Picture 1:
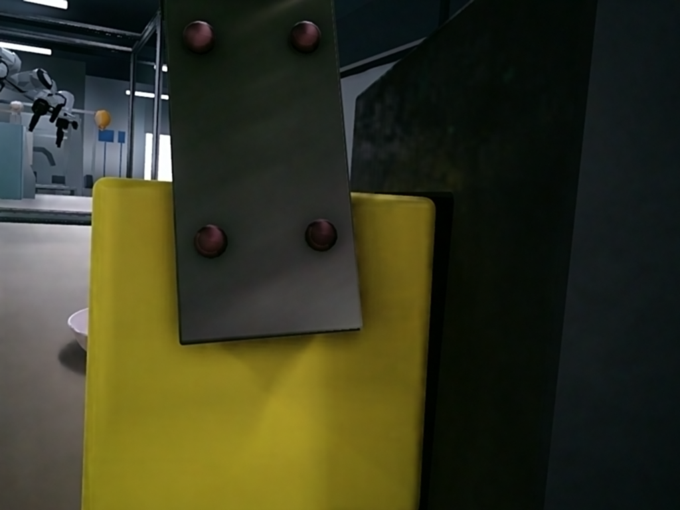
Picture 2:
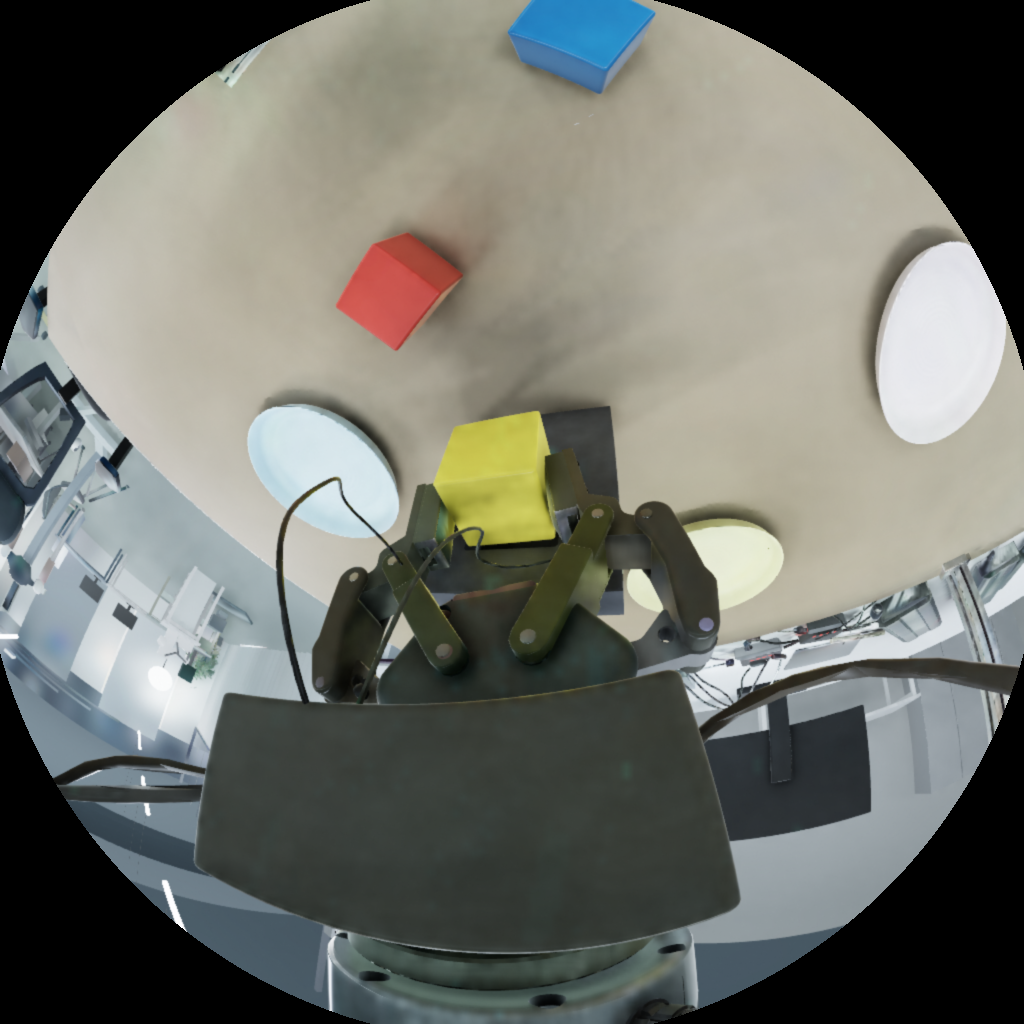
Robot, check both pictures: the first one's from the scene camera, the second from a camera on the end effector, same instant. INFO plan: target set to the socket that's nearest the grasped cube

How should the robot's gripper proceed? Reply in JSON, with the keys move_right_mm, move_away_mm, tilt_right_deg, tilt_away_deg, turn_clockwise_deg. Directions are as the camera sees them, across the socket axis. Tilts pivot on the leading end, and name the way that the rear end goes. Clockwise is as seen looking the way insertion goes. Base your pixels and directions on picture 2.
{"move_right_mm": 0.4, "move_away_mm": -0.4, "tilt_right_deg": 0, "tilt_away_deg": 0, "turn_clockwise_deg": 3}

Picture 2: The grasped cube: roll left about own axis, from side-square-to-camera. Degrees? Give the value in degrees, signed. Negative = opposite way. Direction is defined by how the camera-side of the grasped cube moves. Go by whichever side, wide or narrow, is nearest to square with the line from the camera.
21

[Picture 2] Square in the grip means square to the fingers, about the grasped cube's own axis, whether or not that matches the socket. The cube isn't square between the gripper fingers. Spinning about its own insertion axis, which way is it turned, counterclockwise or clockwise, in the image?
clockwise

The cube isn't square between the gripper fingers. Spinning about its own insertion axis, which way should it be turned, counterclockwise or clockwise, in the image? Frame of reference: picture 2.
counterclockwise

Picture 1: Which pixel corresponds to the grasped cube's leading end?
[391, 331]

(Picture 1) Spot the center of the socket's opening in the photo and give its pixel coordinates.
[393, 330]

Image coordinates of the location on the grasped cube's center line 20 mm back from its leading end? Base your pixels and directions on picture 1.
[286, 328]

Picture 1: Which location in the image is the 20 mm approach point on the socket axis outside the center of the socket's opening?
[289, 326]

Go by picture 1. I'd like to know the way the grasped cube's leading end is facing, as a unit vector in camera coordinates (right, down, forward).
[0.99, 0.05, 0.16]

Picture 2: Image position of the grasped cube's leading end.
[514, 511]

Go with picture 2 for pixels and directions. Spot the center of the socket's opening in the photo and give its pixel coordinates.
[515, 511]

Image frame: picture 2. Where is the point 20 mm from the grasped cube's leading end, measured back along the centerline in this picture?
[504, 486]

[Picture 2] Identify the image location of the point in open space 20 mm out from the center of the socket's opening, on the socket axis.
[505, 487]

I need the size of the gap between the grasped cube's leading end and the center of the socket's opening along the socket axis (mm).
0.5

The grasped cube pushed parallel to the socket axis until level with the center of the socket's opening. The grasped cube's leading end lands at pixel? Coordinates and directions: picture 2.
[514, 511]

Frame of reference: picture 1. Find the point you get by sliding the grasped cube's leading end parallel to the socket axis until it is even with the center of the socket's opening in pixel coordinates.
[394, 331]

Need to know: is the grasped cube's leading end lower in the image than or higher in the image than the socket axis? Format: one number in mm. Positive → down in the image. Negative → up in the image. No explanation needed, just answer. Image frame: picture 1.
0.3

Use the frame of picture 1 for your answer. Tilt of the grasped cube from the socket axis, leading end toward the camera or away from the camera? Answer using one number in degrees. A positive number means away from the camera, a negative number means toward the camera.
0
